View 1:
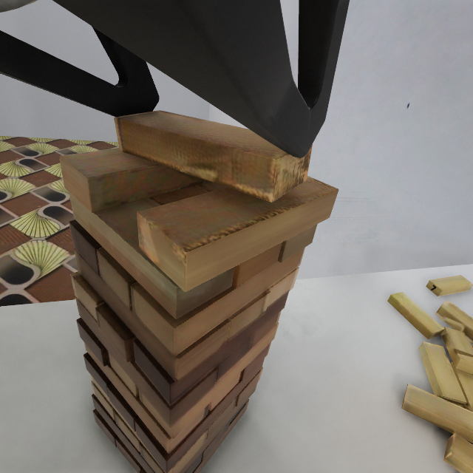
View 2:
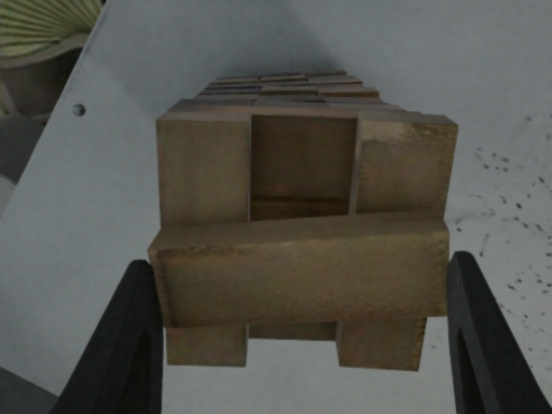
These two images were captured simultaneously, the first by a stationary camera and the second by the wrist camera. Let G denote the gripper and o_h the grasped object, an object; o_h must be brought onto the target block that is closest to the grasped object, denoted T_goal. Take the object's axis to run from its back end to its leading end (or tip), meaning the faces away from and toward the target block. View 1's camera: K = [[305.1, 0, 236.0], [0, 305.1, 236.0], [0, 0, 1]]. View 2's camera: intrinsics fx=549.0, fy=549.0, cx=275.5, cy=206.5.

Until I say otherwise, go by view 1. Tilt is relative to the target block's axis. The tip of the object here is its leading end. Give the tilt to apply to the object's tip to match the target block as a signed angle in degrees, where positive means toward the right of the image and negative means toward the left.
-5°
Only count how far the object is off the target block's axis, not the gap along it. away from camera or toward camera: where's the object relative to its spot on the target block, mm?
away from camera, 0.9 mm
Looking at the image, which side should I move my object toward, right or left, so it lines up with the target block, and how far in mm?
Left, 1.2 mm
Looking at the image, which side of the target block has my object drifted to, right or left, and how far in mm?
Right, 1.2 mm
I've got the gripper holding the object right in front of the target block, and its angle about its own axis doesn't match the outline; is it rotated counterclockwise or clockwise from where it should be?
It's rotated 8° counterclockwise from where it should be.
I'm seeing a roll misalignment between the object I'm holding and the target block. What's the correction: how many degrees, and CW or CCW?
8° CW
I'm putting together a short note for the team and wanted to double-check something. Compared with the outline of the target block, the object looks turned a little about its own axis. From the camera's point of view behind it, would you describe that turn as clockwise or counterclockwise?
Counterclockwise
